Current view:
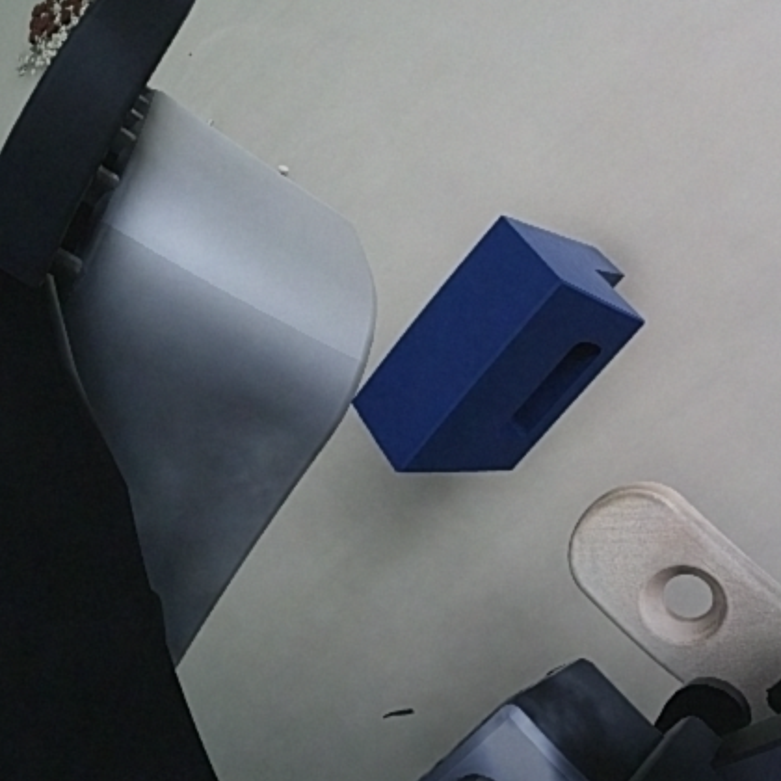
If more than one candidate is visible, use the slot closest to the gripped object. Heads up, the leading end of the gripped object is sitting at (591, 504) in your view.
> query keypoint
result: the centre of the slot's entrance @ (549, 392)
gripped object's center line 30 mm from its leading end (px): (716, 621)
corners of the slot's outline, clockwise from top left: (580, 339), (605, 347), (522, 440), (492, 438)
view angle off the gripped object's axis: 85°
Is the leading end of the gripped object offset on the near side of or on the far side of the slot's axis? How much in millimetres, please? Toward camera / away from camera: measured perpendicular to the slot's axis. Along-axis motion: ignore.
far side, 0.8 mm
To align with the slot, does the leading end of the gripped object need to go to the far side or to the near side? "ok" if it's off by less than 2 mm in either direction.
ok
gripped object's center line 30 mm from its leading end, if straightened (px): (710, 631)
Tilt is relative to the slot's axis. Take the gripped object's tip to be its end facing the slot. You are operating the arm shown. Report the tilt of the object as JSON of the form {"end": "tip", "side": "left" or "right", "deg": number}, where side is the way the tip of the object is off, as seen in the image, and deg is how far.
{"end": "tip", "side": "left", "deg": 3}
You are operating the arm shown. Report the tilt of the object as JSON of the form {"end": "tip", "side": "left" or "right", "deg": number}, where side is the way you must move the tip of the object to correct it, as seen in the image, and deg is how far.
{"end": "tip", "side": "right", "deg": 3}
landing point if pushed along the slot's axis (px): (519, 420)
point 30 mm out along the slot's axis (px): (657, 513)
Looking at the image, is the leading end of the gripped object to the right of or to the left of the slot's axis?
left
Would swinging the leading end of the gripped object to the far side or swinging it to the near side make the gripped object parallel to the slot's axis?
far side
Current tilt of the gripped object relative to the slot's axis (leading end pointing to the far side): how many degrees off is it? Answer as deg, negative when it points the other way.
-9
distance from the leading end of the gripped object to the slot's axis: 7.6 mm
